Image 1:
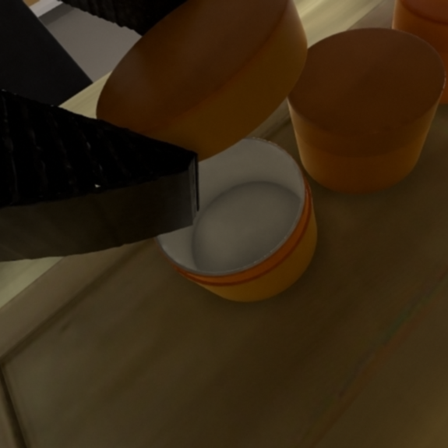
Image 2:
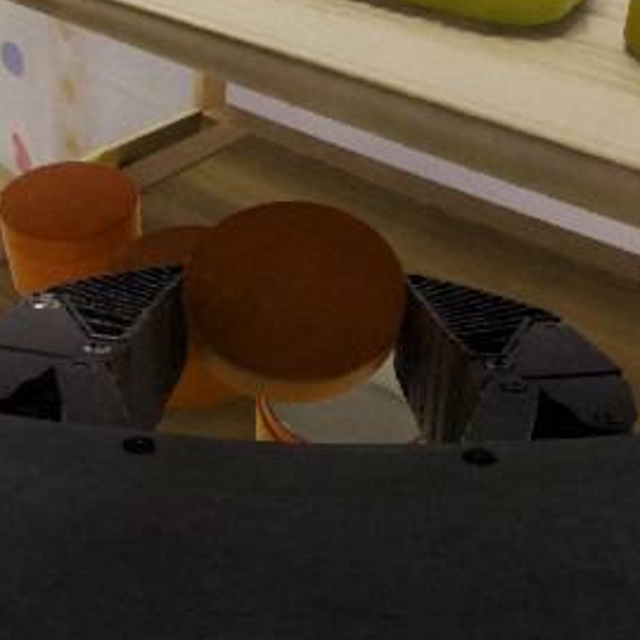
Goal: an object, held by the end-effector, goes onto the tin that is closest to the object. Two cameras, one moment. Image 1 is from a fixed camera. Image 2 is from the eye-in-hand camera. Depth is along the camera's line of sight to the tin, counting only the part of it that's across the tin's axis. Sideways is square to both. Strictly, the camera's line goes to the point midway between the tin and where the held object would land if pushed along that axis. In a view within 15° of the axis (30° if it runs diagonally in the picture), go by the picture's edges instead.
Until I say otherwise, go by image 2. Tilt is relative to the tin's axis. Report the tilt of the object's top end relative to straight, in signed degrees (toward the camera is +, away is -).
+15°

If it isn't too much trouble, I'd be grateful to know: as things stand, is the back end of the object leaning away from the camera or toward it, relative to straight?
Toward

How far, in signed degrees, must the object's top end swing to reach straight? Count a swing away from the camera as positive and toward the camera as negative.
+15°

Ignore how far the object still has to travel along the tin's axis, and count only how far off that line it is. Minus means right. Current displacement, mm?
18 mm
